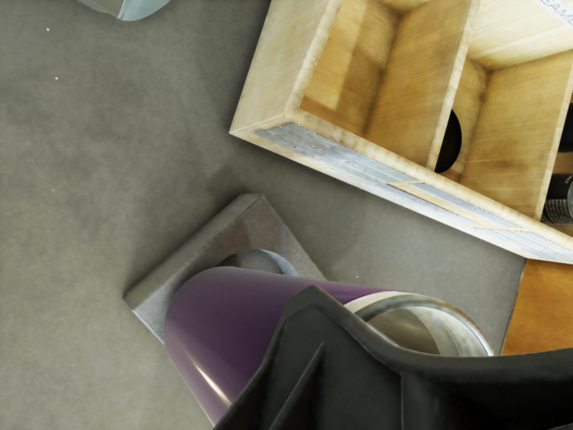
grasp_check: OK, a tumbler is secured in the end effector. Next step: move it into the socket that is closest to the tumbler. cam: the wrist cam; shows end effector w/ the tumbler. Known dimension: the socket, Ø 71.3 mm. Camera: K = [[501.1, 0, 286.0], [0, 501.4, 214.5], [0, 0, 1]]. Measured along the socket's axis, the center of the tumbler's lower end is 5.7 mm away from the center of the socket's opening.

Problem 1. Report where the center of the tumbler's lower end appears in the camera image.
(221, 324)
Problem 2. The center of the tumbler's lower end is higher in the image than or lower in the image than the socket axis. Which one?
Lower
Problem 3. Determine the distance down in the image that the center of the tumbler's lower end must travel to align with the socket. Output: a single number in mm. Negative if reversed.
-5.9
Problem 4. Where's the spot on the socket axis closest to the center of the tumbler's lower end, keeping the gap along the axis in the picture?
(256, 310)
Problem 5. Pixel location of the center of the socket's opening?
(253, 308)
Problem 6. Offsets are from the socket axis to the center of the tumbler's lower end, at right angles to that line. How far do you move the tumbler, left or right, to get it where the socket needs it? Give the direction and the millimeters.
21.5 mm right
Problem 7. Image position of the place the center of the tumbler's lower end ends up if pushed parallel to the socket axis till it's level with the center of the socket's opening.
(218, 322)
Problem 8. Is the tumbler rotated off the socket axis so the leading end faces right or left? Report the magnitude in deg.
1° left
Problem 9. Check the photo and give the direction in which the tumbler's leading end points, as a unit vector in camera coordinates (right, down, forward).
[-0.45, -0.02, 0.89]
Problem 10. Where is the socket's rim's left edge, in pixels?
(194, 315)
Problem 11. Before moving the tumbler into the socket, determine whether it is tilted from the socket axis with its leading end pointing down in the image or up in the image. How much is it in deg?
1° down
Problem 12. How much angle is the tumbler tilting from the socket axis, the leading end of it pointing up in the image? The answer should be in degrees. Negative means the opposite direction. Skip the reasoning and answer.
-1
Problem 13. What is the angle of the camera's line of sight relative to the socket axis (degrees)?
26
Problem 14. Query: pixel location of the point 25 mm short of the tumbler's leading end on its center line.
(237, 335)
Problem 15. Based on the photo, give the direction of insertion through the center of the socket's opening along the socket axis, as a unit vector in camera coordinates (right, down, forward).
[-0.44, -0.04, 0.90]
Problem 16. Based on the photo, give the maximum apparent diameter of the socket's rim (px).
122
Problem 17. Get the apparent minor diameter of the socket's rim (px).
107
